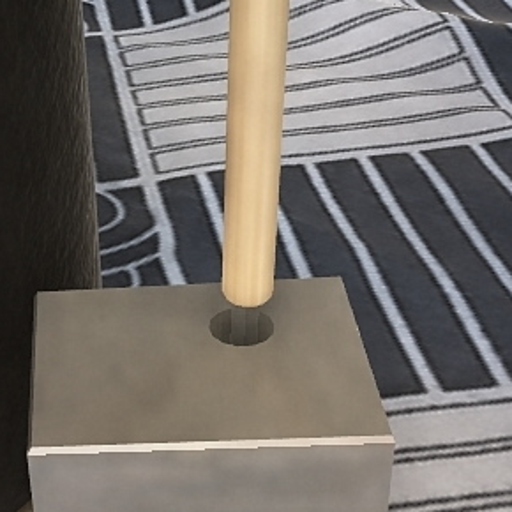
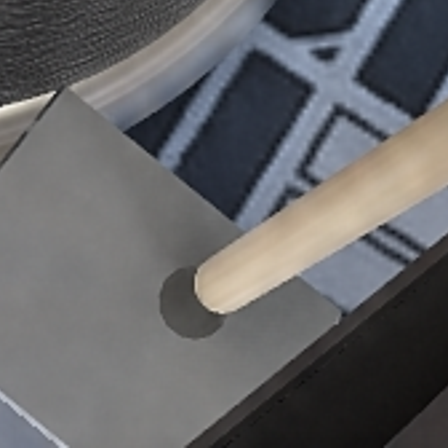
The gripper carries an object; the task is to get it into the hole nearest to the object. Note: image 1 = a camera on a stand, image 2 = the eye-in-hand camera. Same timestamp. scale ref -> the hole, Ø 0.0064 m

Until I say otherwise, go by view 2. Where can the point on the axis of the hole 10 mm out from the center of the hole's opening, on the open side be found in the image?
(221, 281)
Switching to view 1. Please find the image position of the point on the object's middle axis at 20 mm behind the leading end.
(254, 116)
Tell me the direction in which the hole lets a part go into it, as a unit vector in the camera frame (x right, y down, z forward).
[0.12, 0.82, 0.55]
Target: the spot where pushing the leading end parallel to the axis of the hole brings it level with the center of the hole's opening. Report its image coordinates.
(246, 314)
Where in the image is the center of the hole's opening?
(241, 326)
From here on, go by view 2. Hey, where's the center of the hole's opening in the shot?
(194, 302)
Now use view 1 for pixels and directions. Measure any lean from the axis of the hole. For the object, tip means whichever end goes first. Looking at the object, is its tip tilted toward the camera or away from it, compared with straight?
away
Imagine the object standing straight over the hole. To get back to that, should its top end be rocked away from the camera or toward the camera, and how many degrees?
Away from the camera, 1.6 degrees.
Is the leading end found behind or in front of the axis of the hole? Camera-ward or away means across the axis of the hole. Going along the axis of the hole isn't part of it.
Behind
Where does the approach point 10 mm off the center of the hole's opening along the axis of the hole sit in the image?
(242, 241)
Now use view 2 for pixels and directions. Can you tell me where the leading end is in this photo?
(220, 285)
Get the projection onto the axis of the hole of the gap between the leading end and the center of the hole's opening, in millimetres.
2.4 mm
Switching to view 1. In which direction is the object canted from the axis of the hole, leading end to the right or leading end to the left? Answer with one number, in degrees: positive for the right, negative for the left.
-1.1
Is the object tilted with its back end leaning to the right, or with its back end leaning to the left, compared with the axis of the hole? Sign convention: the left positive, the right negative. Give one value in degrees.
-1.1
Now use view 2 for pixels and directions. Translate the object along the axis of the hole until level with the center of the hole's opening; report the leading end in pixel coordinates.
(213, 290)
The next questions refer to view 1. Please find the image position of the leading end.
(247, 295)
